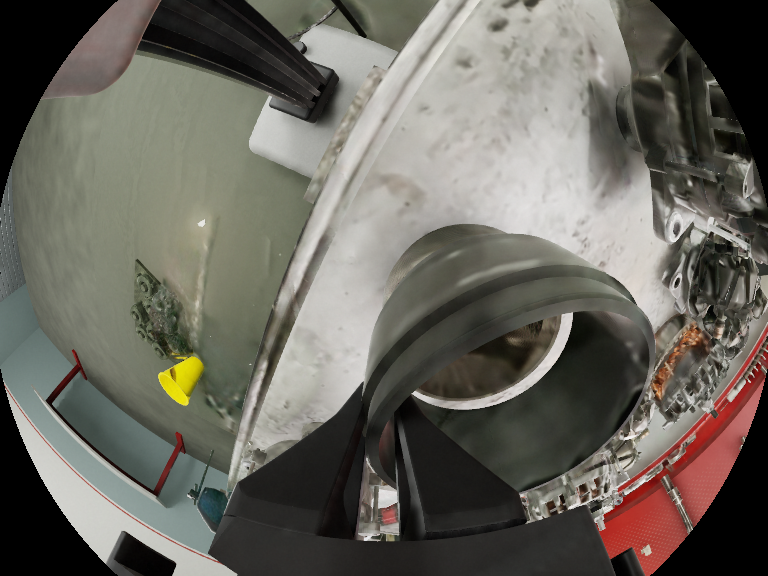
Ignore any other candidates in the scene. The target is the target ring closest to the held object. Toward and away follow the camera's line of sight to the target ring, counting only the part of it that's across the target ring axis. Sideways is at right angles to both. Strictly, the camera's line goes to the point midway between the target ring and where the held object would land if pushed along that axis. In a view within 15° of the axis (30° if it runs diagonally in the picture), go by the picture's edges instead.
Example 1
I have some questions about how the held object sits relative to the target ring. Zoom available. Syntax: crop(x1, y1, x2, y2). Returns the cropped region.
crop(210, 50, 630, 470)
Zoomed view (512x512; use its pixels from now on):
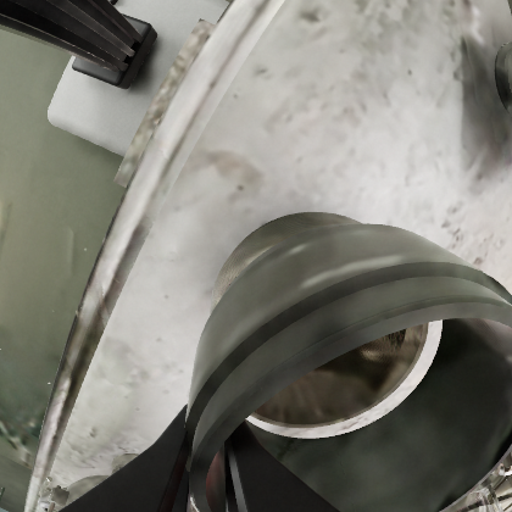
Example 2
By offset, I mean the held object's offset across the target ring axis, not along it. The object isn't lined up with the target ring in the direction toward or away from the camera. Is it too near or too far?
Too near
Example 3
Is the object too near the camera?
Yes
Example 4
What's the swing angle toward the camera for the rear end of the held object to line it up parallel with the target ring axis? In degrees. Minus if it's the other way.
-4
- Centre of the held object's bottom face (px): [338, 356]
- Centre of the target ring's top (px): [329, 356]
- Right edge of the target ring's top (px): [429, 306]
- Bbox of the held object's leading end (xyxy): [204, 222, 450, 443]
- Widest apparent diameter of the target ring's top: 225 px
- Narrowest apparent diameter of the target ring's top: 172 px
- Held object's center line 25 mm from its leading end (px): [355, 394]
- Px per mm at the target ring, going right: 2.0
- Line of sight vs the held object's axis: 40°
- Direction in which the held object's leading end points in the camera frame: [0.04, -0.40, 0.91]
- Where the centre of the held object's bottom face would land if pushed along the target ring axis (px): [329, 337]
